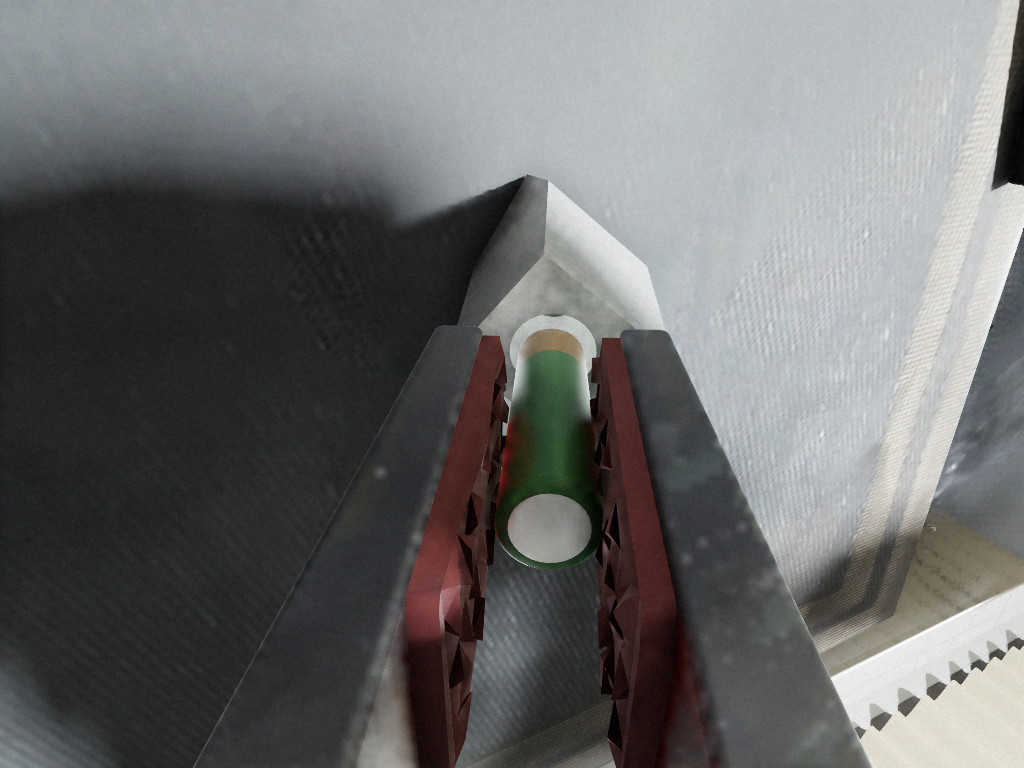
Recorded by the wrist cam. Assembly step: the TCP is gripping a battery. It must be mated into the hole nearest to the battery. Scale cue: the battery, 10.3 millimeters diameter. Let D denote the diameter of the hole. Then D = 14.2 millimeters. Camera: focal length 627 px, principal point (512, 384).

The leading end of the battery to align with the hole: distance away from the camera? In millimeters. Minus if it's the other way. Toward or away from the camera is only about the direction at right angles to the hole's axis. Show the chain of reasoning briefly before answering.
Leading end at (551, 355), hole at (552, 352)
Gap along the axis ≈ 4.7 mm
Pushed straight in, it lands at (551, 341)
Its miss has a component of 11.4 px towards the camera
Scale that way ≈ 5.32 px/mm
Offset = 11.4 / 5.32 = 2.1 mm
=> 2.1

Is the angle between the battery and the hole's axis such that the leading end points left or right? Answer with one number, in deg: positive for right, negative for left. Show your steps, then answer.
Leading end at (551, 355)
30 mm back along its center line: (550, 451)
If it were straight, that would be at (547, 487)
The difference has a component of 1.6 px right
At about 8.76 px/mm, that's 1.6 / 8.76 = 0.2 mm
Its back end leans asin(0.2 / 30) = 0° that way
=> 0

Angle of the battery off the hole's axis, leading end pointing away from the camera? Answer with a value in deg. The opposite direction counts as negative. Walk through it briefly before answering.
Leading end at (551, 355)
30 mm back along its center line: (550, 451)
If it were straight, that would be at (547, 487)
The difference has a component of 33.6 px towards the camera
At about 6.66 px/mm, that's 33.6 / 6.66 = 5.0 mm
Its back end leans asin(5.0 / 30) = 10° that way, so its leading end points away from the camera
=> 10
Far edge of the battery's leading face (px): (550, 384)
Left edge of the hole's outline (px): (509, 351)
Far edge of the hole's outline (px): (551, 388)
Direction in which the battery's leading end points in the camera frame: [0.06, -0.40, 0.91]
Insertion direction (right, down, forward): [0.07, -0.55, 0.83]
